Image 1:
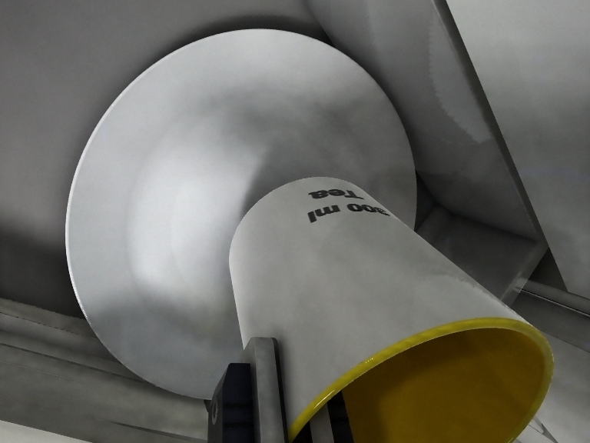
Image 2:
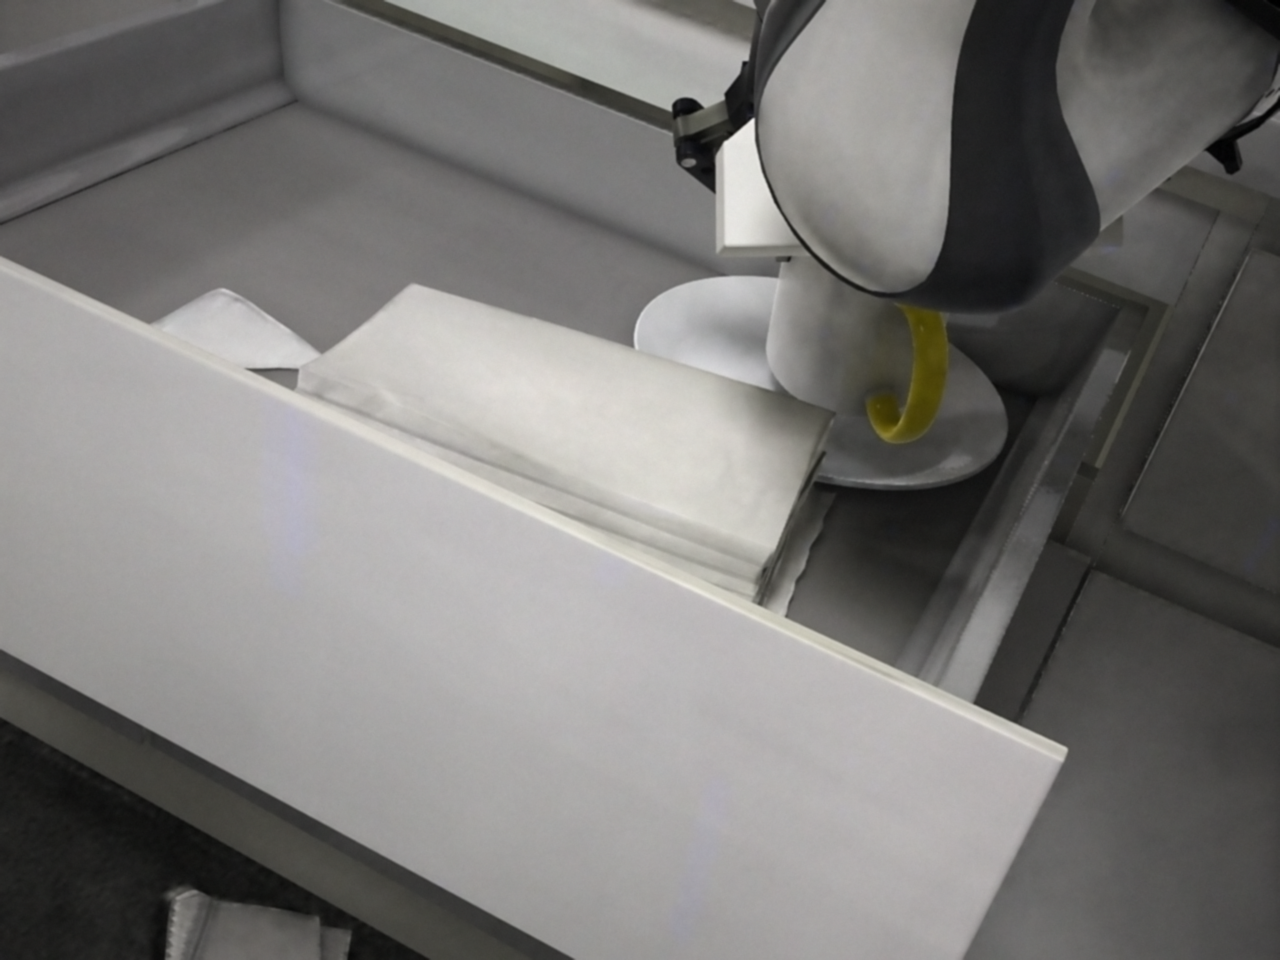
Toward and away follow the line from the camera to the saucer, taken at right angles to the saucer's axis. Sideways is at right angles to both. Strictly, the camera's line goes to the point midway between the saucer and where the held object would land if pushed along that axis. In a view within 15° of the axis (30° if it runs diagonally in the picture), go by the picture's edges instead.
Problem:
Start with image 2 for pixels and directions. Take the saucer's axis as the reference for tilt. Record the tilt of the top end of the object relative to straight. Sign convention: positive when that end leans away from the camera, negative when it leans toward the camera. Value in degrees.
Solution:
-17°

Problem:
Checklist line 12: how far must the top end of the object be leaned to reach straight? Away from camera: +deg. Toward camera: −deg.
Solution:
17°

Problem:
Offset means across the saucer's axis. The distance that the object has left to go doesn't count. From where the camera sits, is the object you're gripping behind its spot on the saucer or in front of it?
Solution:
In front

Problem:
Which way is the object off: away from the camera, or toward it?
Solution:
toward

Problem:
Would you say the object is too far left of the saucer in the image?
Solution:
No

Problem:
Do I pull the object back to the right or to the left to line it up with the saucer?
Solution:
left

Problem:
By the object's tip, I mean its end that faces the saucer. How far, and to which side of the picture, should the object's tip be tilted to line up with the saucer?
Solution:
3° to the left

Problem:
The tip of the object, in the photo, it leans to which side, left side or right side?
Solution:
right

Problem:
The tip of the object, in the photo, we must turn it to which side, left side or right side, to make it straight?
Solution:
left
